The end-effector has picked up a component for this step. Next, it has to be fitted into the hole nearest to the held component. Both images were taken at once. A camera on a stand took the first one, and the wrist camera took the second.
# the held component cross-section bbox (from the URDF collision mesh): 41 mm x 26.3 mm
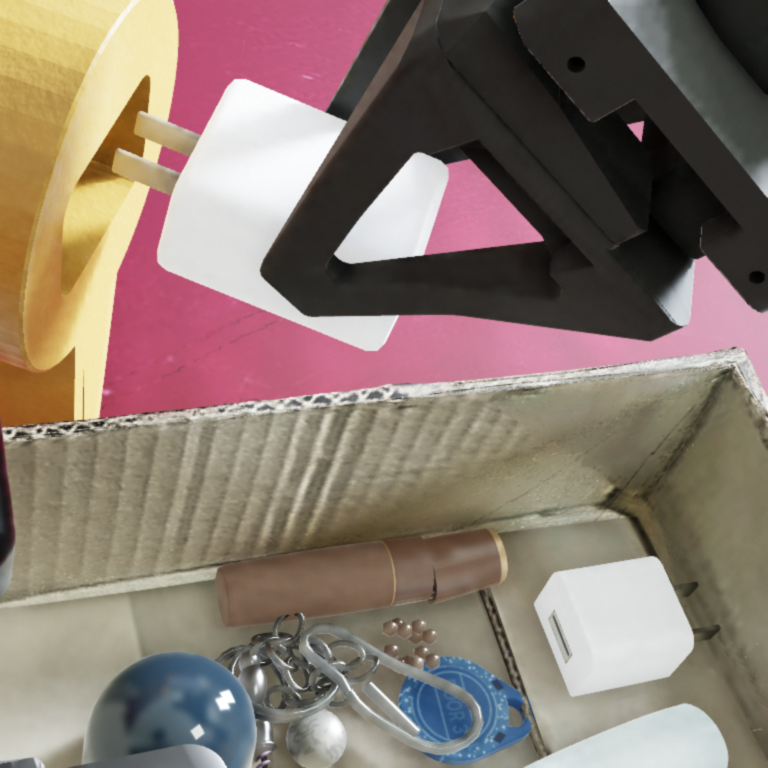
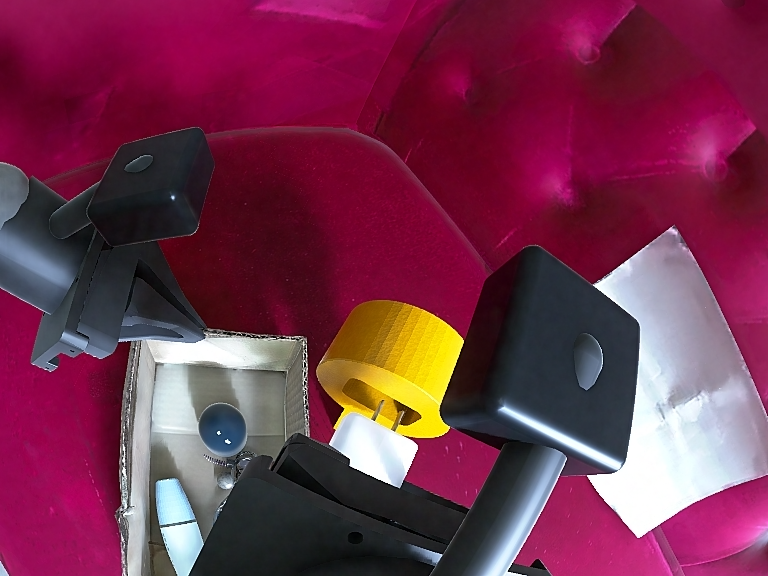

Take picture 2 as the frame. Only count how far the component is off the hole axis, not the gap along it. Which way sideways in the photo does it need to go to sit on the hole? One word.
left
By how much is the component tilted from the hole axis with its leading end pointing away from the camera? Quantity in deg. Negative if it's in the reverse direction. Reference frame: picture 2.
-5
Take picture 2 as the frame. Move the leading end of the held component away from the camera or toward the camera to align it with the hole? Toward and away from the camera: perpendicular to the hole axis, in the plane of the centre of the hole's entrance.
Away
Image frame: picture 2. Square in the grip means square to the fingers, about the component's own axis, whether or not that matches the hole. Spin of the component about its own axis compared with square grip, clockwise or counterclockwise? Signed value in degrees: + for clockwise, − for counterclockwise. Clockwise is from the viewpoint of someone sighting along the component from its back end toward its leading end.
-2
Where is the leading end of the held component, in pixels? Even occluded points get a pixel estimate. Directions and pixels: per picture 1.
[125, 140]
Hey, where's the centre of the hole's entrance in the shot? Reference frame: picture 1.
[106, 184]
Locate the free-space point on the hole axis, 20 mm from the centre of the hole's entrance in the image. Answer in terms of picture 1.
[197, 216]
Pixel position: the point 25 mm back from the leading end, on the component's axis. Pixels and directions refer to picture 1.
[238, 186]
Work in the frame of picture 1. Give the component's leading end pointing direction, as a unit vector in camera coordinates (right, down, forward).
[-0.93, -0.37, -0.08]
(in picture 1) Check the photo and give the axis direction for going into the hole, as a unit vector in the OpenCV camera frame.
[-0.94, -0.33, 0.00]
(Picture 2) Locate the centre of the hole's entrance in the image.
[380, 403]
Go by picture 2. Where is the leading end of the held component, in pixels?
[392, 406]
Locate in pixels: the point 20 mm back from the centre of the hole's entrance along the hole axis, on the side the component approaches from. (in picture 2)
[365, 433]
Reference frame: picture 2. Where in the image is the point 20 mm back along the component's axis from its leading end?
[376, 438]
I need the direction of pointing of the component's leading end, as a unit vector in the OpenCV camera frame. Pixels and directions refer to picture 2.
[0.41, -0.74, 0.54]
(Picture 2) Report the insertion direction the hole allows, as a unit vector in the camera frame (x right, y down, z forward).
[0.40, -0.68, 0.61]
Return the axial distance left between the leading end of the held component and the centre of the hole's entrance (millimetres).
1.5 mm
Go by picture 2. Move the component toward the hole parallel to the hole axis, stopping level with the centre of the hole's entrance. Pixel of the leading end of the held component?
[393, 403]
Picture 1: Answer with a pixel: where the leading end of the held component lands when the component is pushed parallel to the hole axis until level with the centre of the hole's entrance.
[118, 137]
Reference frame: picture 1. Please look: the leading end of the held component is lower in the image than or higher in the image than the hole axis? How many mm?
Higher, 9.9 mm
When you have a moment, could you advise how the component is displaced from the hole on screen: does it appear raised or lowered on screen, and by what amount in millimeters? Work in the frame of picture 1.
Raised, 9.9 mm
